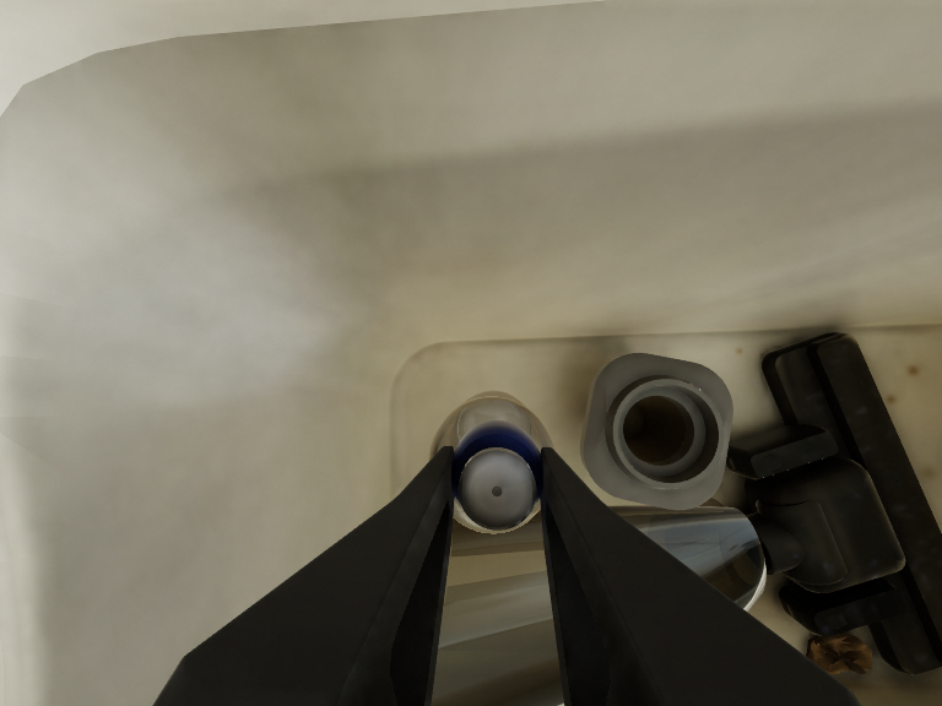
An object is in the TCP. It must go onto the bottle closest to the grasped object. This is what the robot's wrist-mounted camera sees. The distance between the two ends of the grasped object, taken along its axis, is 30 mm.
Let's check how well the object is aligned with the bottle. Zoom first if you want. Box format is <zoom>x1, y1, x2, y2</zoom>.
<zoom>400, 360, 600, 560</zoom>
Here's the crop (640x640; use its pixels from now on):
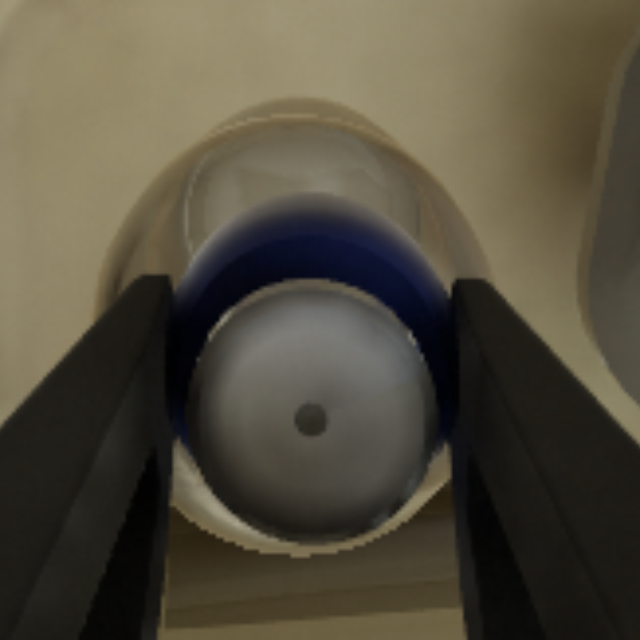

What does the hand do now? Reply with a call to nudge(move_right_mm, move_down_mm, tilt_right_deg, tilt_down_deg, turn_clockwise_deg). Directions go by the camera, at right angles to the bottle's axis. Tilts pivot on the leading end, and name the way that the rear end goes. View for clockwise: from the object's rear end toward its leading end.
nudge(-1.9, 11.6, 0, 0, 0)

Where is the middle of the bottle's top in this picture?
x=291, y=438

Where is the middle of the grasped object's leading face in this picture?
x=310, y=330

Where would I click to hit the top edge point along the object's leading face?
x=310, y=191

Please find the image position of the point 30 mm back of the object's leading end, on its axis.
x=311, y=419

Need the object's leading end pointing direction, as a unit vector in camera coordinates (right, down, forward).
[0.07, 0.07, 1.00]

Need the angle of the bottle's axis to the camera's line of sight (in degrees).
16.0°

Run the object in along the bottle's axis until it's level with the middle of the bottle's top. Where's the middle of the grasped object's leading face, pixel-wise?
x=310, y=319

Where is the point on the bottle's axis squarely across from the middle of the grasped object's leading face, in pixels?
x=291, y=453

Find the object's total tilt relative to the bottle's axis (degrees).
0.6°

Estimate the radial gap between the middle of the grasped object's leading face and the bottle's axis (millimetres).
12 mm
